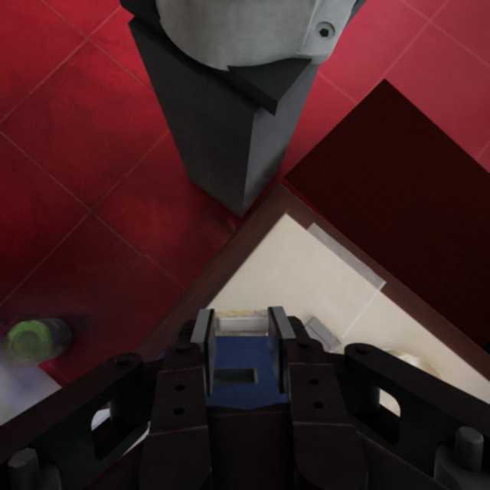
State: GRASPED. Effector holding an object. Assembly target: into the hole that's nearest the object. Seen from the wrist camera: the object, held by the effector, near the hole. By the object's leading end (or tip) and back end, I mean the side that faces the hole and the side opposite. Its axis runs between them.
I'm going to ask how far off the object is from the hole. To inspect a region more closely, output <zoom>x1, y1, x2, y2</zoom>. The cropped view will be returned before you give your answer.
<zoom>140, 270, 300, 430</zoom>
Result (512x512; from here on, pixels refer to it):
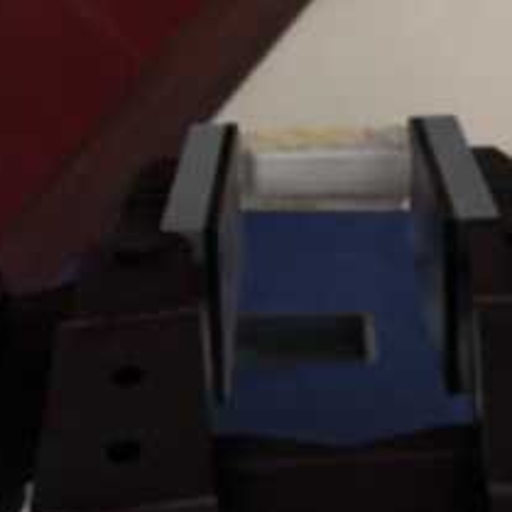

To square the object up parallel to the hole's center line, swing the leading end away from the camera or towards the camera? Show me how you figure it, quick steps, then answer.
If it were straight, the object would be seen about 53° from end-on
It's seen about 51° from end-on
Its back end leans 53 - 51 = 2° towards the camera, so its leading end points away from the camera
So: towards

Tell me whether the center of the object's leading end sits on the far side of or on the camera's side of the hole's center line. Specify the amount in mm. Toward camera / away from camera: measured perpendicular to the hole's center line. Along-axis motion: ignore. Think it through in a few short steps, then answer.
Leading end at (322, 201), hole at (275, 339)
Gap along the axis ≈ 34.4 mm
Pushed straight in, it lands at (322, 376)
Its miss has a component of 38.5 px towards the camera
Scale that way ≈ 4.54 px/mm
Offset = 38.5 / 4.54 = 8.5 mm
So: 8.5 mm to the camera's side

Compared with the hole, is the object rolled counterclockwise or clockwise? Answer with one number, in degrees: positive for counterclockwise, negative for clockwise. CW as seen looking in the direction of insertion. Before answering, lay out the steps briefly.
Across its leading end, its midline runs from (240, 205) to (403, 198)
Matched to the hole, that would run from (240, 203) to (403, 199)
So it's rolled about 2° counterclockwise
So: 2

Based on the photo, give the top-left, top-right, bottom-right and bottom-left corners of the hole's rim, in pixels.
(186, 318), (363, 314), (368, 360), (180, 365)

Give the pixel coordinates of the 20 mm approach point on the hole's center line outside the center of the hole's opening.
(273, 243)

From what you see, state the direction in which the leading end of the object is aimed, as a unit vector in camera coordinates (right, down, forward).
[0.00, 0.91, 0.41]

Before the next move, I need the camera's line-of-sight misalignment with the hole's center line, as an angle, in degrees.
47

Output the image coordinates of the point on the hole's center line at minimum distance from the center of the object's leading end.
(271, 169)
